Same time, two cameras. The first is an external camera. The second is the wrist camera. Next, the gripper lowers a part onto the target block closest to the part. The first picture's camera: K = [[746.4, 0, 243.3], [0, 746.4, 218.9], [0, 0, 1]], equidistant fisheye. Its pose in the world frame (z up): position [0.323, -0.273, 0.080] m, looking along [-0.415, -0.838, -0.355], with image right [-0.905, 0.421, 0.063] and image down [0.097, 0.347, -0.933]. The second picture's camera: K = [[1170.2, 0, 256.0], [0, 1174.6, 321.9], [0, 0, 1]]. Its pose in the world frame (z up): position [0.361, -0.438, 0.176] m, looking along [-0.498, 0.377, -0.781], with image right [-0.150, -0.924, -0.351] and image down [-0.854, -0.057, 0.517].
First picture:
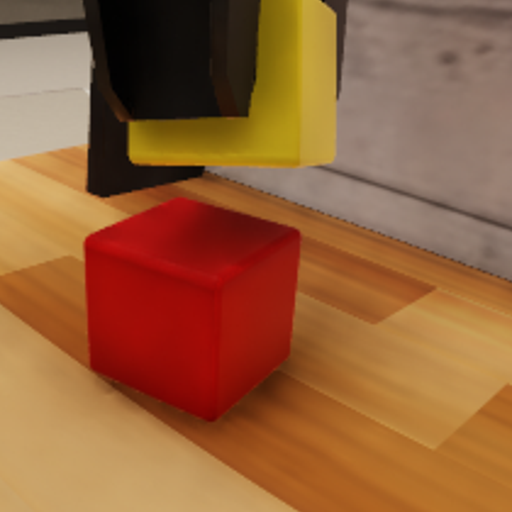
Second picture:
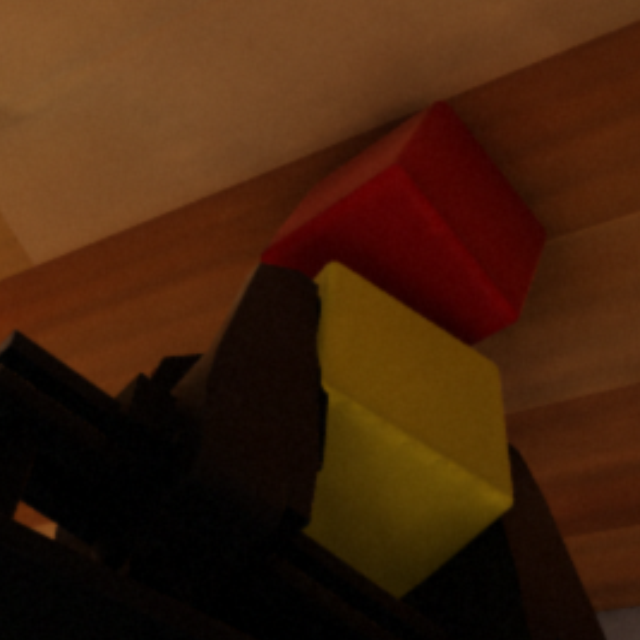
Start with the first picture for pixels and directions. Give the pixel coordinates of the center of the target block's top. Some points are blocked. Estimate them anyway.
(195, 230)

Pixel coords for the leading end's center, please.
(238, 163)

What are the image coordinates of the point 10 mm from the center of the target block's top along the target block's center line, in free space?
(198, 178)

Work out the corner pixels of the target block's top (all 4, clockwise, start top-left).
(80, 234), (178, 192), (305, 227), (218, 280)

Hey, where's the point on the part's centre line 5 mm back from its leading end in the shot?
(238, 135)

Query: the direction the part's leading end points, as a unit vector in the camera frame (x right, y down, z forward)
[-0.01, 0.99, 0.11]

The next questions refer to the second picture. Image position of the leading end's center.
(355, 376)

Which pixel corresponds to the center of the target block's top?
(383, 291)

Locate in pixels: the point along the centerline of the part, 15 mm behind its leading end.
(352, 443)

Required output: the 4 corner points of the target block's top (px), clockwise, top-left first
(253, 261), (396, 166), (521, 323), (371, 401)

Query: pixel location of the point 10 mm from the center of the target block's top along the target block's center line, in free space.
(364, 326)

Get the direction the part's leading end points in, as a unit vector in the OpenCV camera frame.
[0.10, -0.57, 0.82]

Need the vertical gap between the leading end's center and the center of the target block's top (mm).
13

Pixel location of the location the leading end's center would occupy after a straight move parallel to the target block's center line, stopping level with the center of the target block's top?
(378, 331)

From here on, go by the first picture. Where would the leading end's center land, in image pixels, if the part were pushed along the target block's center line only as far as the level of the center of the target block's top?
(234, 229)

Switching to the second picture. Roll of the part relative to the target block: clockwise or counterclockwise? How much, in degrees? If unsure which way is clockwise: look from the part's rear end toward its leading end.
13° counterclockwise

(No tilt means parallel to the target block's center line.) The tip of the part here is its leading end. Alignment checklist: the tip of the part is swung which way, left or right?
left

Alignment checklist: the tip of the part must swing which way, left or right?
right

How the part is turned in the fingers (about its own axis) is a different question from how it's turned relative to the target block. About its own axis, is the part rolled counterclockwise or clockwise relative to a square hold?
Counterclockwise

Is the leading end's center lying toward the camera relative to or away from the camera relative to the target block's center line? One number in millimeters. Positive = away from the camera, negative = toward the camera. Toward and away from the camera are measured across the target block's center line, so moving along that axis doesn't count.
7

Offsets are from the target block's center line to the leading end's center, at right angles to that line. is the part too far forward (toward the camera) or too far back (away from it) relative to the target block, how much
too far back, 7 mm
